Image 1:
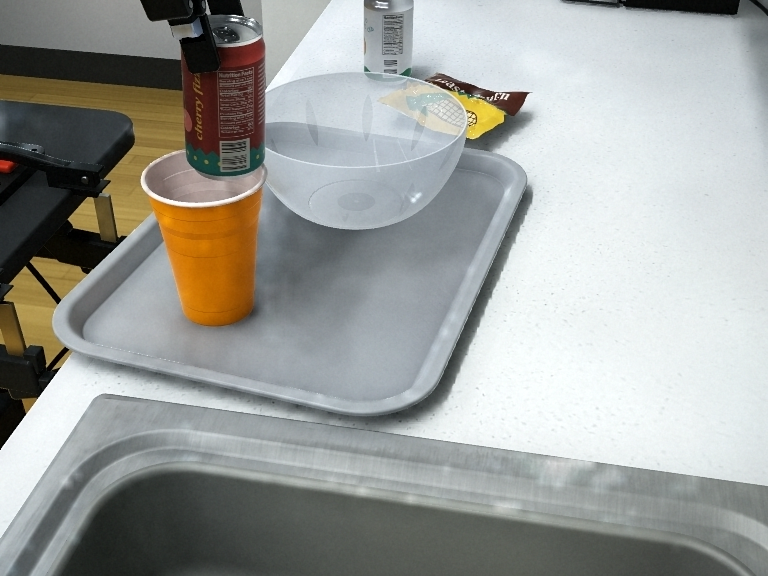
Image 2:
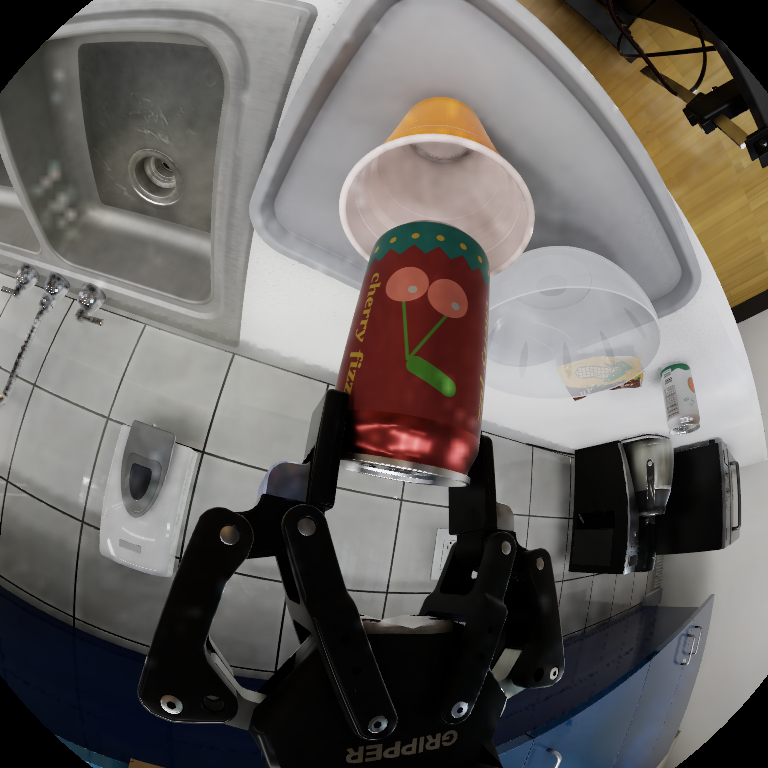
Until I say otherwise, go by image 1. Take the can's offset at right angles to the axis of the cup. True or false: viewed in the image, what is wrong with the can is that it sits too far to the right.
True

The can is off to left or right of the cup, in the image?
Right

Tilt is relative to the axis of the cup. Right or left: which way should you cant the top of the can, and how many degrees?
Left, 3 degrees

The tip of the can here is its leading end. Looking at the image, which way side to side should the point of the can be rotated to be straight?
Right

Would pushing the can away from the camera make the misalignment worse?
Yes

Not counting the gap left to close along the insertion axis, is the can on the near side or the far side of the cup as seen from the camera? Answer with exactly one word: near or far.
far

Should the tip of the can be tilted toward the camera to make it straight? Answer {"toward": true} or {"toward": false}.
{"toward": true}

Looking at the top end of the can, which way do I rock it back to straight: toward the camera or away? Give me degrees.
Away from the camera, 2°

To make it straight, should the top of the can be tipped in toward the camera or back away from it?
It should be tipped 2 degrees back away from the camera.
